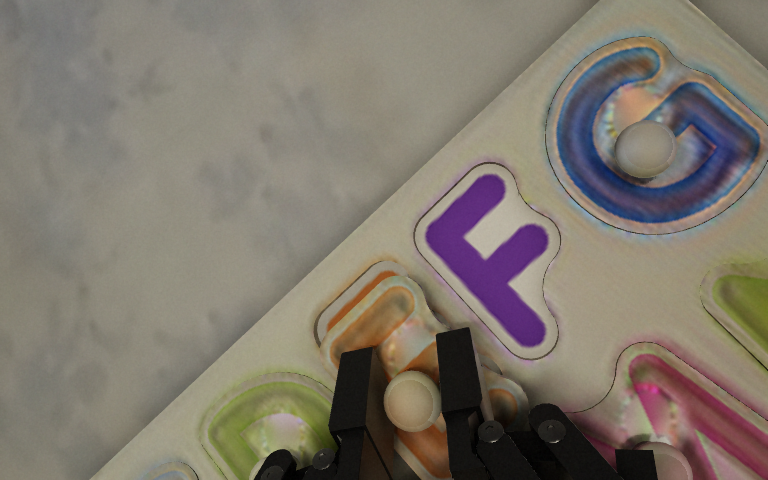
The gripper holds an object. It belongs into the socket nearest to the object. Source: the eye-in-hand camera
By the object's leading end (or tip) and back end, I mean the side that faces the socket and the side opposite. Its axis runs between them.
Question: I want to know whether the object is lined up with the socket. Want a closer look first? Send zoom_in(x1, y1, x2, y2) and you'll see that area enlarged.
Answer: zoom_in(240, 60, 660, 480)
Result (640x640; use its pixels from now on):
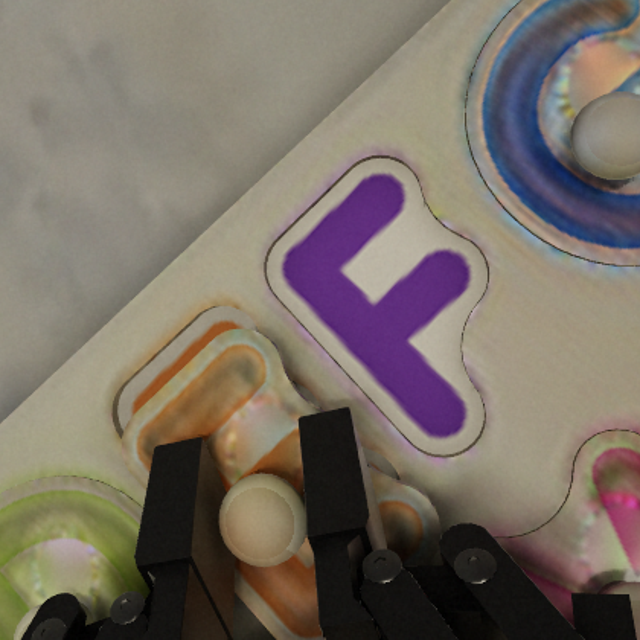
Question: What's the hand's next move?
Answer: Swing the object's back end 3° toward the bottom of the picture, pivoting on its leading end. Move the object 5.6 mm to the left and 3.5 mm toward the top of the picture. Then slide it straight in.
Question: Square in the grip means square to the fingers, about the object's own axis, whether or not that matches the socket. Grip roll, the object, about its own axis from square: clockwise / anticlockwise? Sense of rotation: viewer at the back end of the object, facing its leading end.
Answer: Anticlockwise
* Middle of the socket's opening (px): [250, 450]
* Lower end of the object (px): [276, 483]
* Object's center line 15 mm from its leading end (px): [259, 498]
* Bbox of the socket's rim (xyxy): [94, 284, 421, 623]
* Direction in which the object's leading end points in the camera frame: [0.22, 0.11, 0.97]
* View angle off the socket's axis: 14°
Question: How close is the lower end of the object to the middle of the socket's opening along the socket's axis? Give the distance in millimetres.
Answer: Unclear from nearly end-on: probably 0 to 10 mm. A look from the side would help.
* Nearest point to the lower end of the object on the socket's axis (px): [240, 459]
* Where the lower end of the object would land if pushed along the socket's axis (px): [284, 473]
